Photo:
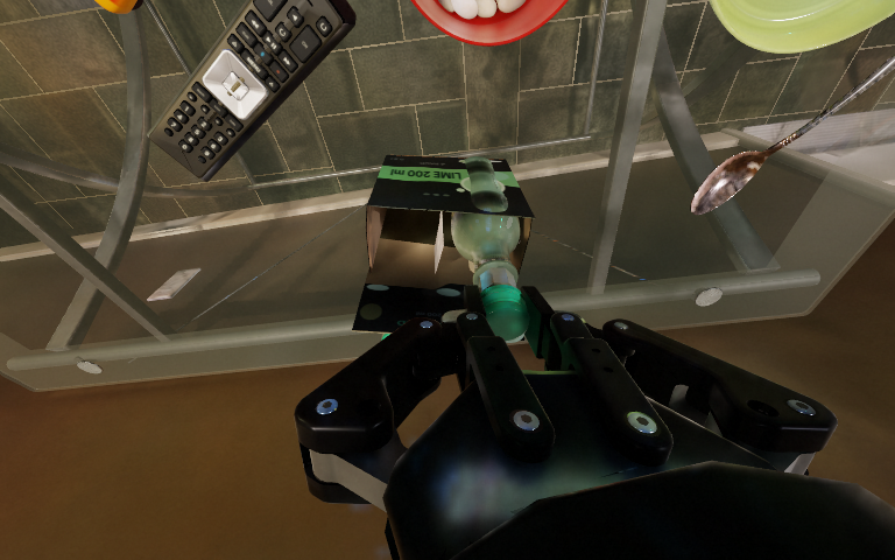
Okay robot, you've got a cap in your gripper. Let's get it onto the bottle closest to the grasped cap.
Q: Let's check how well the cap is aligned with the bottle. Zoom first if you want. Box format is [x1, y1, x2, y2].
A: [460, 250, 580, 370]
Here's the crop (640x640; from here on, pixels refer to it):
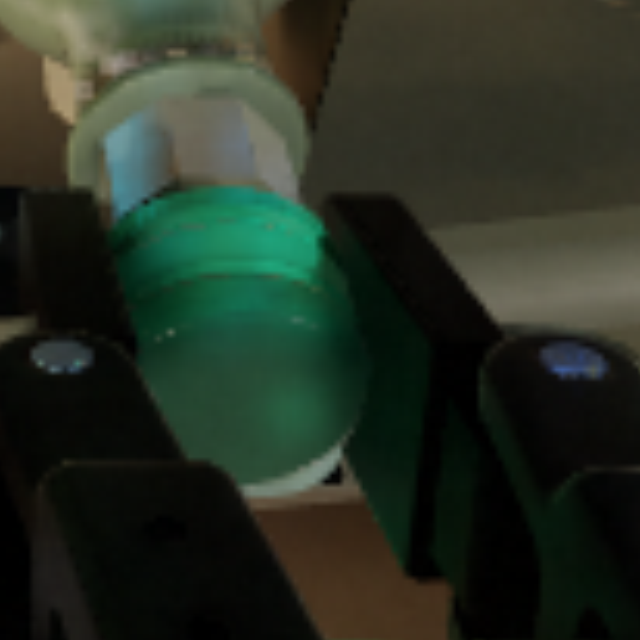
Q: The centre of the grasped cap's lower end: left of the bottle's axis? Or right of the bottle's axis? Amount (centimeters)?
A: 0.04 cm left
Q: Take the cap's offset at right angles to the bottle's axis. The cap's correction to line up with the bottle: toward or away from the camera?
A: Away
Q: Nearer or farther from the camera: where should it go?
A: farther
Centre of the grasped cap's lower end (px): (209, 281)
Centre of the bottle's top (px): (206, 248)
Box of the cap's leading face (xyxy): [78, 183, 340, 369]
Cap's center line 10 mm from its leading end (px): (223, 355)
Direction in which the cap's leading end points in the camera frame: [-0.01, -0.65, 0.76]
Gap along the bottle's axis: 0.65 cm
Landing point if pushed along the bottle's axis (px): (200, 237)
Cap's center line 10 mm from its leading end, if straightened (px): (224, 355)
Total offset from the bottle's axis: 0.17 cm
